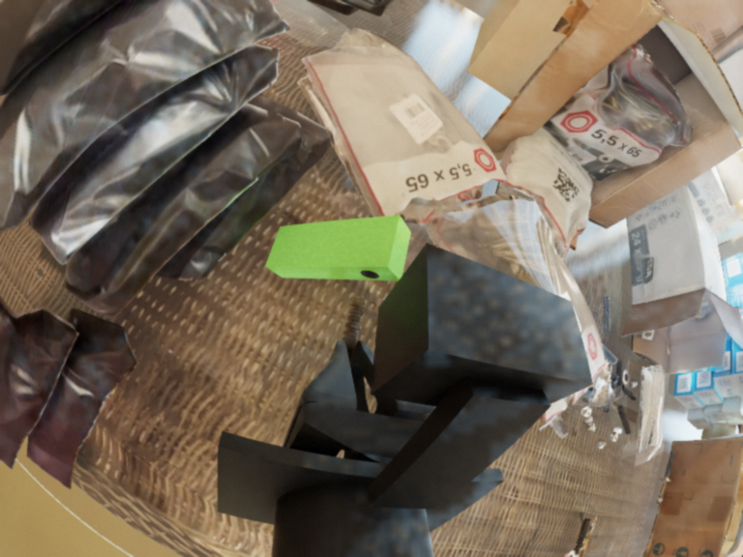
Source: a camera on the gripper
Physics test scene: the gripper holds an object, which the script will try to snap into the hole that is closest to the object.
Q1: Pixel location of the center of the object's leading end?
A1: (359, 298)
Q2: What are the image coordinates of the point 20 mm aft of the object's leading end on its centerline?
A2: (351, 330)
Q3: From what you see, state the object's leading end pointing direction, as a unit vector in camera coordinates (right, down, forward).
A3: [0.23, -0.94, 0.26]
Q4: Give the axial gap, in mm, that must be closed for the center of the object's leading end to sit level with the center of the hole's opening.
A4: 14 mm
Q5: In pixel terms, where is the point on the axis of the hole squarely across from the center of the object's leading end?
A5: (364, 295)
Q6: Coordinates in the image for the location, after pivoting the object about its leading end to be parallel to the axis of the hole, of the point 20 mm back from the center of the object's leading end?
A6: (351, 329)
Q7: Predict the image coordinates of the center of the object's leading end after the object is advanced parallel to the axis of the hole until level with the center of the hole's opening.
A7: (364, 278)
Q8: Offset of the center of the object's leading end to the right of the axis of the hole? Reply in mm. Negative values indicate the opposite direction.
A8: -2
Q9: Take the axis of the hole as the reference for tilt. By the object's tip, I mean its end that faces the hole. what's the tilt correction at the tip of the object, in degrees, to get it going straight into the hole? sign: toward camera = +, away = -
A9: -5°
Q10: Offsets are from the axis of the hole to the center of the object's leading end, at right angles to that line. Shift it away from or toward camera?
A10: Toward
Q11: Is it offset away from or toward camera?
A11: Away
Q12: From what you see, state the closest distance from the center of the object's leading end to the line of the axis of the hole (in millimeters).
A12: 10
